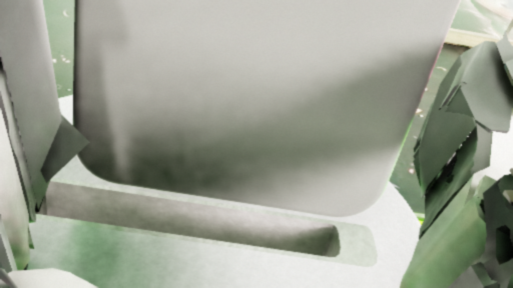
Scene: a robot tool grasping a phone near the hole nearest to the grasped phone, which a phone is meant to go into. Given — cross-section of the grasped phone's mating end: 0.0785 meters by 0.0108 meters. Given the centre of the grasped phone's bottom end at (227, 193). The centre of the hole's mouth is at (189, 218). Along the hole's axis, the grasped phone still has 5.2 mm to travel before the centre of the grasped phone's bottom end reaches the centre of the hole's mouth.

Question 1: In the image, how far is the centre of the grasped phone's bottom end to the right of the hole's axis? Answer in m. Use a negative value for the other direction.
0.0086
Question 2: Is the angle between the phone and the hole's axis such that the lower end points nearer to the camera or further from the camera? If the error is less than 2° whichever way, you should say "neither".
Nearer
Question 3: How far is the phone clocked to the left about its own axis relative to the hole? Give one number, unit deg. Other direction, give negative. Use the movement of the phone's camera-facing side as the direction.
-1
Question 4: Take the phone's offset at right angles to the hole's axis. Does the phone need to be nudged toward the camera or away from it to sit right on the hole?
Toward it
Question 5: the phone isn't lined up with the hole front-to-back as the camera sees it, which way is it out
back, away from the camera
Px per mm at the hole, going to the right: 3.9
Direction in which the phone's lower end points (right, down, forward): [-0.19, 0.85, 0.49]
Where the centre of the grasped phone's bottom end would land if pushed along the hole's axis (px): (224, 207)
